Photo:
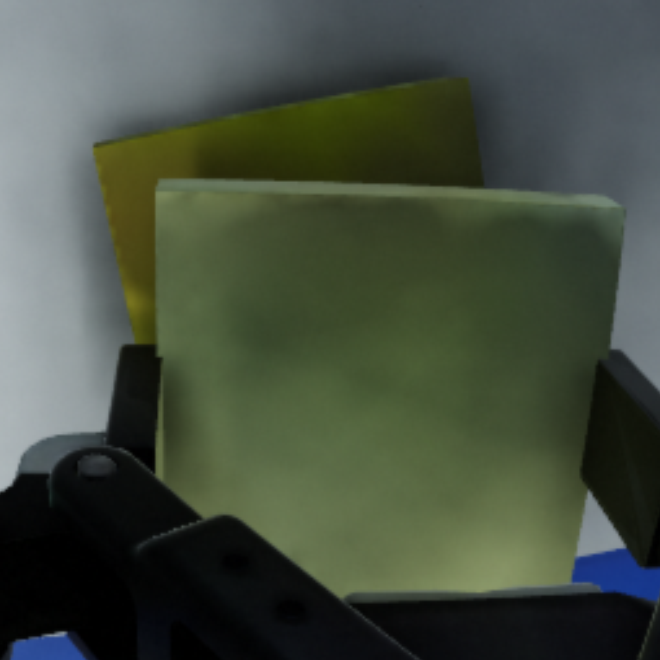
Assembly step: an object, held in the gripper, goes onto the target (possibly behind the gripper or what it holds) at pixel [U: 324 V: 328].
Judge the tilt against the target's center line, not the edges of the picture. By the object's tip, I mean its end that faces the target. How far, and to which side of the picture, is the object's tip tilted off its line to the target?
5° to the right
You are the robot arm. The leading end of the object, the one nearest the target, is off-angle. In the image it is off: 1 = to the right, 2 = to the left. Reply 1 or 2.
1
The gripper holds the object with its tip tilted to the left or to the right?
The tip is tilted to the right.
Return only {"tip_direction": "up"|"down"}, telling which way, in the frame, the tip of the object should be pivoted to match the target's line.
{"tip_direction": "down"}
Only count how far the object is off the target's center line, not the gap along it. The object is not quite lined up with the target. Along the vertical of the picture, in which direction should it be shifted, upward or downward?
Upward
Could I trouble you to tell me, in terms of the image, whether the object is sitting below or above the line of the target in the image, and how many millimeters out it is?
Below, 5.0 mm
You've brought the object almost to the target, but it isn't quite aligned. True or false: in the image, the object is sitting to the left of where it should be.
False
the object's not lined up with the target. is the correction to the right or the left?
to the left
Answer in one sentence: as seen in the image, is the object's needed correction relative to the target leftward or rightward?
Its needed correction is leftward.
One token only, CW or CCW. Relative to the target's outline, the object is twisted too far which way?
CW
